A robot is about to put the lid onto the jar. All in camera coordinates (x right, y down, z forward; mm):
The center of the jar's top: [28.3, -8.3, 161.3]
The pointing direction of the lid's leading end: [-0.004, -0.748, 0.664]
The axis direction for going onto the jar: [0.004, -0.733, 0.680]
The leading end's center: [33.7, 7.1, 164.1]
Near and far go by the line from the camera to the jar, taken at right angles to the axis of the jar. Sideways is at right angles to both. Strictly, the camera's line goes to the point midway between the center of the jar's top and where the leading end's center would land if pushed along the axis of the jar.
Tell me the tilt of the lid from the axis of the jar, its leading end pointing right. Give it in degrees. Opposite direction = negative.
0

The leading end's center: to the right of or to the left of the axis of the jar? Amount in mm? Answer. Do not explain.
Right, 2.1 mm

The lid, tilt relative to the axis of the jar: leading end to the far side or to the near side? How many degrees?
Near side, 1 deg

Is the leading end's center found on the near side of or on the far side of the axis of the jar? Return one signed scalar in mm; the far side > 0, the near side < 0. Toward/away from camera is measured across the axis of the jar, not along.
13.5
